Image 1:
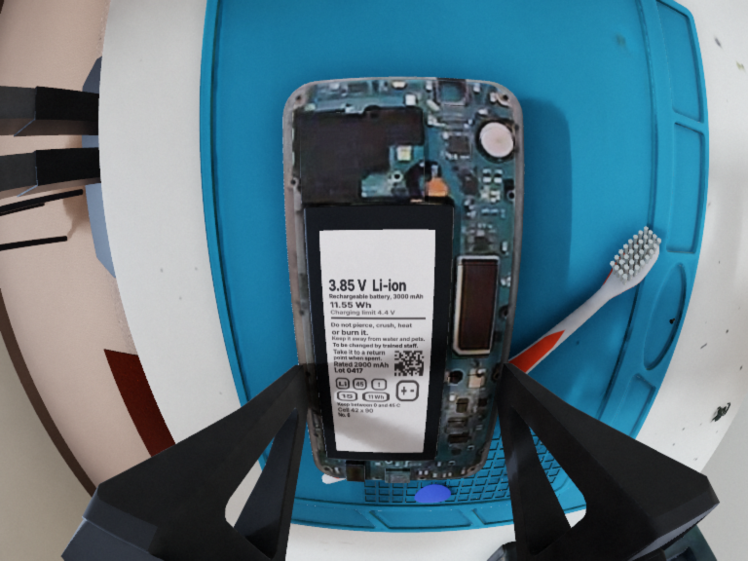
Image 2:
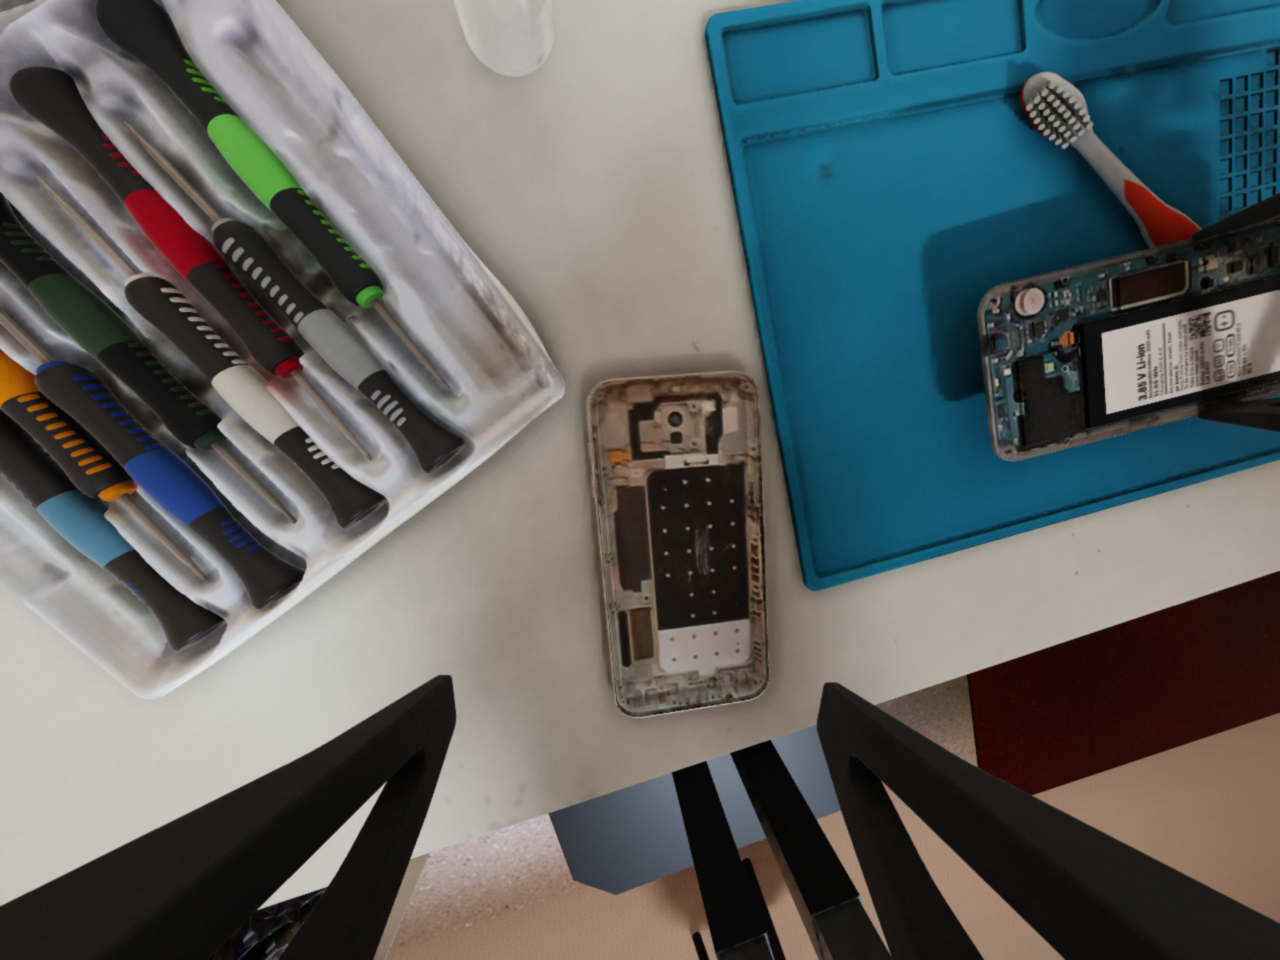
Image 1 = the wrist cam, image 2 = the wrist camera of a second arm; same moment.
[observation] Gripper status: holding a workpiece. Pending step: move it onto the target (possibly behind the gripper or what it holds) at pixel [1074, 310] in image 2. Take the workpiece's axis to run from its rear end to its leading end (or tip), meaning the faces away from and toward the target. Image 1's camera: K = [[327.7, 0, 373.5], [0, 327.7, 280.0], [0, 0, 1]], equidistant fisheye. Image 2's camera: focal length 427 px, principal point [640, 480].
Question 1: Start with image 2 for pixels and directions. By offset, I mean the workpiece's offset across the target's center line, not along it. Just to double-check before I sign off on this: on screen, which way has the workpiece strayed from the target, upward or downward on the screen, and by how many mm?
Downward, 18.0 mm

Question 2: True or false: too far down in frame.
True

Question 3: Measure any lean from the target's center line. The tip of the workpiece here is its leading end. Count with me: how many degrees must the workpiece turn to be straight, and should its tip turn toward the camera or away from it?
3.0 degrees, toward the camera.

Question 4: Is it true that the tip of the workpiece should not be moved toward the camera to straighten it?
No

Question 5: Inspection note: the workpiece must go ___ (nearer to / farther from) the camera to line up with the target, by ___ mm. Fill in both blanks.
Nearer to, 3.8 mm

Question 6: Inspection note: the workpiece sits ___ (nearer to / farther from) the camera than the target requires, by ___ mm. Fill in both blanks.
Farther from, 3.8 mm

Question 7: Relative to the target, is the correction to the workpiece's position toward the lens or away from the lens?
Toward the lens
